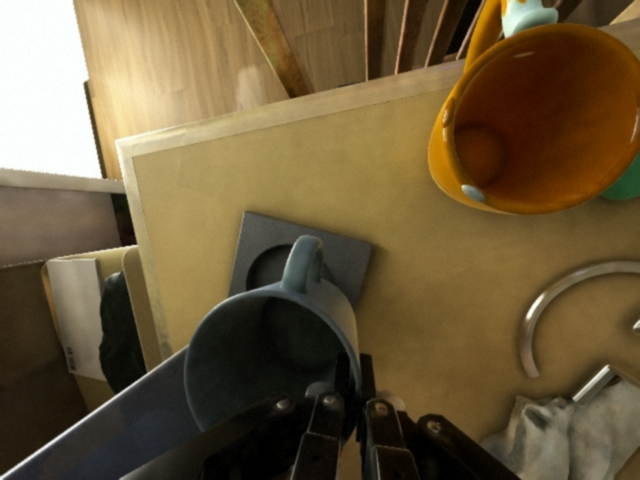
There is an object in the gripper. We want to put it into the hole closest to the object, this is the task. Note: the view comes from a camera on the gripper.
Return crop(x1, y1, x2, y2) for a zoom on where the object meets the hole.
crop(190, 210, 460, 480)
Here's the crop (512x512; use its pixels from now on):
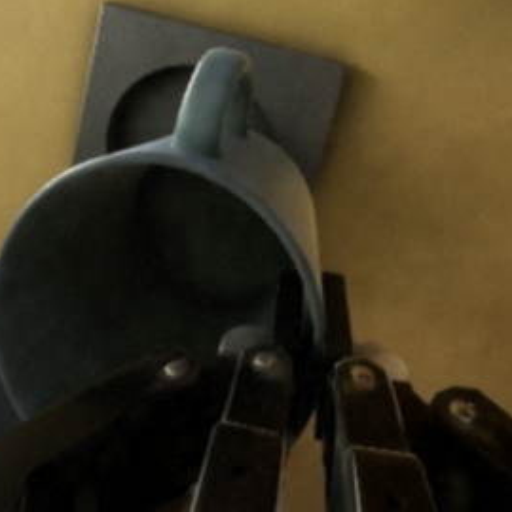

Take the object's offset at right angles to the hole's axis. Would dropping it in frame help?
No

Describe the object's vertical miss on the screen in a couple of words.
Too far down

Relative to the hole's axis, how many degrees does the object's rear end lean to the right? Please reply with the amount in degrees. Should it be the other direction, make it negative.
1

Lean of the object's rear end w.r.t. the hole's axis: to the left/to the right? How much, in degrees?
1° right

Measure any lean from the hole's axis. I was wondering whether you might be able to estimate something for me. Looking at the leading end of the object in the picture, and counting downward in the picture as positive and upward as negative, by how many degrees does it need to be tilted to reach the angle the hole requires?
-6°

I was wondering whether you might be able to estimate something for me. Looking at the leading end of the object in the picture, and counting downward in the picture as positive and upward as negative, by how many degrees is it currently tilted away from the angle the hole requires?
+6°

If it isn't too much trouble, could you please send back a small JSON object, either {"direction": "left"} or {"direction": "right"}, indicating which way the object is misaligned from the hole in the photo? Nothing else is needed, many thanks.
{"direction": "right"}

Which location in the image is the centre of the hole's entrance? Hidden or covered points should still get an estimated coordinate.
(188, 151)

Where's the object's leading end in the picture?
(222, 214)

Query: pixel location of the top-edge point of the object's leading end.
(223, 123)

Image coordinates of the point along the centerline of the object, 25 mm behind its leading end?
(208, 236)

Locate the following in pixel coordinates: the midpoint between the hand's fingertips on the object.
(309, 300)

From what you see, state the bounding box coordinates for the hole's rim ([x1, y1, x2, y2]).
[105, 65, 276, 235]

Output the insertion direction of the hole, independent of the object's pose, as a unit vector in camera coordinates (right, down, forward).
[0.17, -0.12, 0.98]

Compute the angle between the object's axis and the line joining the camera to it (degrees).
22

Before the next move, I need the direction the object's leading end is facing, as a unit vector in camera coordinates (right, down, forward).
[0.16, -0.01, 0.99]

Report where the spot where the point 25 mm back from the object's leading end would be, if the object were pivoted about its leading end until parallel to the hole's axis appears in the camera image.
(207, 243)

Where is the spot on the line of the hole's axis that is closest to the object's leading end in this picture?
(171, 170)
